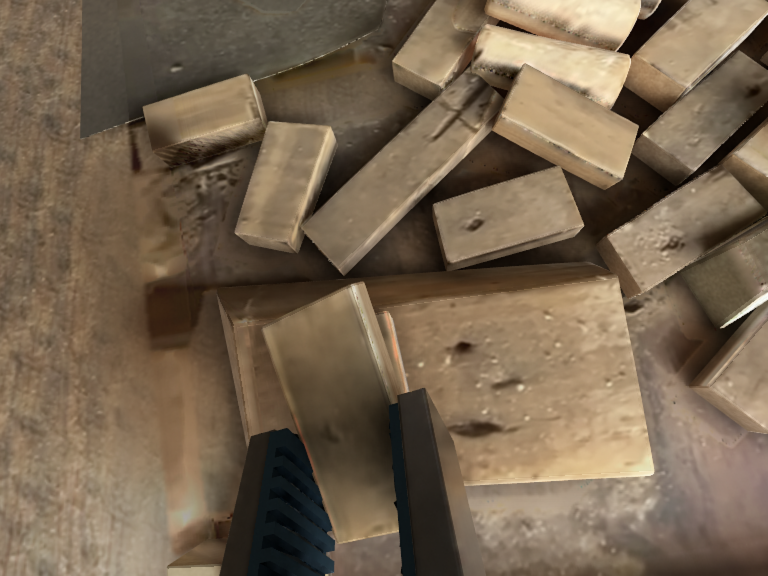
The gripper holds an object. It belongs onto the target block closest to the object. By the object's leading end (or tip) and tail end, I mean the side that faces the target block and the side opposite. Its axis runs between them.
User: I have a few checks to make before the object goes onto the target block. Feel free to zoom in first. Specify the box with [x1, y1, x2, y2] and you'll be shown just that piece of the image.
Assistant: [180, 236, 520, 576]
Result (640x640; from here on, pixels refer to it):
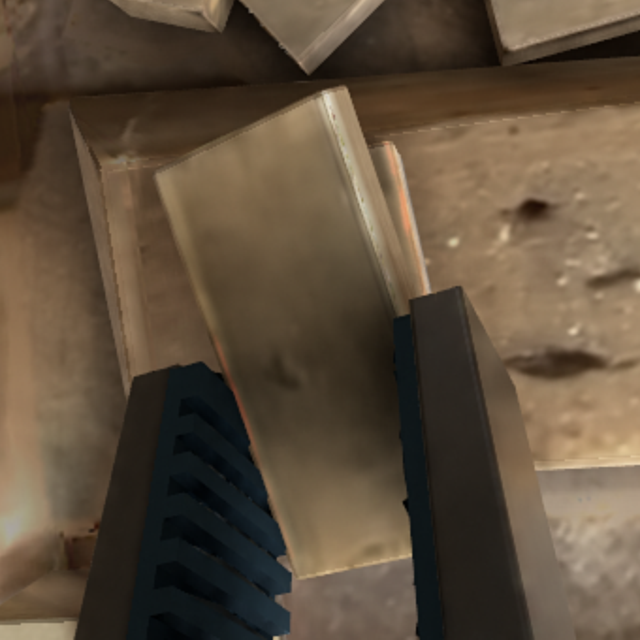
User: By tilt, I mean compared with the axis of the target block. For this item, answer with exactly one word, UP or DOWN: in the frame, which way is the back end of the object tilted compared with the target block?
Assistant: DOWN
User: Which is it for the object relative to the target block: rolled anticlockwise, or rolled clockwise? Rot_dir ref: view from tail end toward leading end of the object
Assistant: anticlockwise
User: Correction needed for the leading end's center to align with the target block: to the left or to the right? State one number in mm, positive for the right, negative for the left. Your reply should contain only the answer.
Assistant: -0.5
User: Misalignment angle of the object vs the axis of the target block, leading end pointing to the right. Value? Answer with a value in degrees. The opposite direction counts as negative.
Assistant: 4
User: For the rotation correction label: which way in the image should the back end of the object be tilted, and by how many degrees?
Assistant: Right, 4°
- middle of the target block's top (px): [341, 303]
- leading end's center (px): [331, 307]
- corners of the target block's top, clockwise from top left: [232, 172], [392, 134], [463, 451], [285, 488]
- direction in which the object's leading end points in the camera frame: [0.17, -0.07, 0.98]
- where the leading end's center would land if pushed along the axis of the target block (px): [345, 305]
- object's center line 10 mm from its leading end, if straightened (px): [316, 309]
